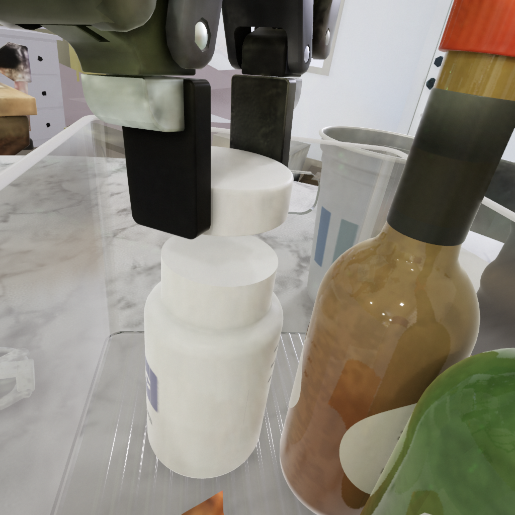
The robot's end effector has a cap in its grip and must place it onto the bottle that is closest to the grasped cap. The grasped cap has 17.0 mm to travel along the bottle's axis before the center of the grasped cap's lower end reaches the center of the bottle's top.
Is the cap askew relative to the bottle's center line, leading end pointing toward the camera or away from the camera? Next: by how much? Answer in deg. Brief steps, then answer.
If it were straight, the cap would be seen about 68° from end-on
It's seen about 68° from end-on
Its top leans 68 - 68 = 0°
Answer: 0 degrees

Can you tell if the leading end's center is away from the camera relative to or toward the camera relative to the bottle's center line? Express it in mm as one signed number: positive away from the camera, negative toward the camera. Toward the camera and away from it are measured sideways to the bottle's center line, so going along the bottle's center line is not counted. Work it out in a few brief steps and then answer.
Leading end at (217, 204), bottle at (221, 253)
Gap along the axis ≈ 17.0 mm
Pushed straight on, it lands at (213, 250)
Its miss has a component of 2.4 px away from the camera
Scale that way ≈ 1.38 px/mm
Offset = 2.4 / 1.38 = 1.7 mm
Answer: 1.7

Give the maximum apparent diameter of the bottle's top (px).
118 px

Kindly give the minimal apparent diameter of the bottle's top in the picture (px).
57 px

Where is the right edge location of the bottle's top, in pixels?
(278, 258)

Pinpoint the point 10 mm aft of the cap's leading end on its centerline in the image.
(219, 175)

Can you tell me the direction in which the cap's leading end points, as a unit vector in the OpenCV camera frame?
[-0.13, 0.86, 0.49]

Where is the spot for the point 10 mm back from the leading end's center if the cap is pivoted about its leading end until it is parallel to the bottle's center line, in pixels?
(220, 175)
